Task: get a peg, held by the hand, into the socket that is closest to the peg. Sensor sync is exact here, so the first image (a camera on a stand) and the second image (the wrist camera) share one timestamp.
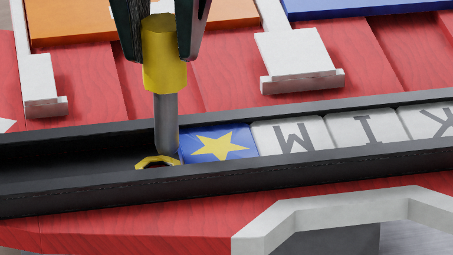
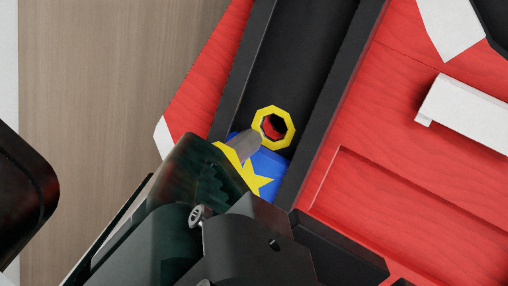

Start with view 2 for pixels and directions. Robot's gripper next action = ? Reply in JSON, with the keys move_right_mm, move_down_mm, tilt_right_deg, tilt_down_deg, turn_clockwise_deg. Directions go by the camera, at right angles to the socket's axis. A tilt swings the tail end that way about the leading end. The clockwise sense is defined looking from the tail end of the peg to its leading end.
{"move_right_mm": 4.3, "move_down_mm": -1.8, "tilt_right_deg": -1, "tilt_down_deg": -1, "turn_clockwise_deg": 0}
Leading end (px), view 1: (167, 151)
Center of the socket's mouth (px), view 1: (158, 168)
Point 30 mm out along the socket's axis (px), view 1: (155, 102)
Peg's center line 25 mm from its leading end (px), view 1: (165, 95)
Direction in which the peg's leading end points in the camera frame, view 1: [0.01, 0.86, 0.51]
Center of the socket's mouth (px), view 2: (273, 128)
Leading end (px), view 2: (253, 137)
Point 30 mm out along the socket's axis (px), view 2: (241, 151)
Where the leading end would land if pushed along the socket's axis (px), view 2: (263, 130)
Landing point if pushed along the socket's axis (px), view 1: (167, 172)
